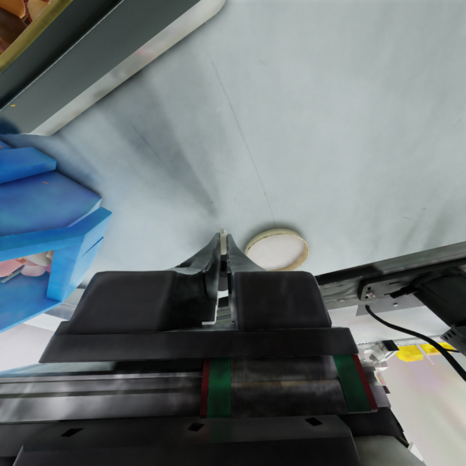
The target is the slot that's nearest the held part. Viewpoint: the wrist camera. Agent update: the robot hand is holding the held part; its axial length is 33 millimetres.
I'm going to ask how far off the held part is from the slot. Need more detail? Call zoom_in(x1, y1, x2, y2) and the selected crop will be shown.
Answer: zoom_in(160, 190, 260, 290)
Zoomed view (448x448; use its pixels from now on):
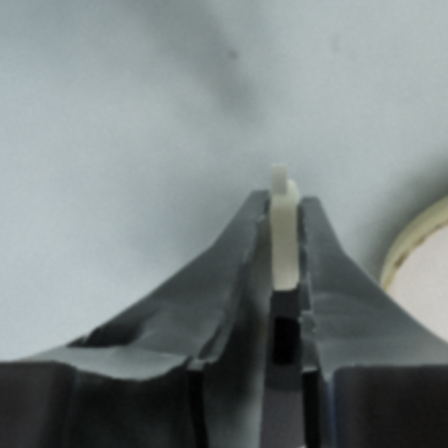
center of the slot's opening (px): (287, 340)
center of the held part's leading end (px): (286, 280)
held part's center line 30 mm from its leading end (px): (283, 176)
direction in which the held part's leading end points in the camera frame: [-0.01, 0.86, 0.51]
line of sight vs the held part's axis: 51 deg
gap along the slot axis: 22.0 mm
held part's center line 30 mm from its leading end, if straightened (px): (303, 189)
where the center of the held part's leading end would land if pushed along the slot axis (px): (276, 334)
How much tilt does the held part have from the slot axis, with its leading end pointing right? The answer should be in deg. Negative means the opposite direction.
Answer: 10
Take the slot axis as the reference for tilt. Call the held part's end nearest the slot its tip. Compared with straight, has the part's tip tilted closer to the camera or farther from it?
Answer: Closer to the camera.
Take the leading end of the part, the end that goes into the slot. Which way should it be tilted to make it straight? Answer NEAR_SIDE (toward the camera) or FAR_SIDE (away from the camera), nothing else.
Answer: FAR_SIDE
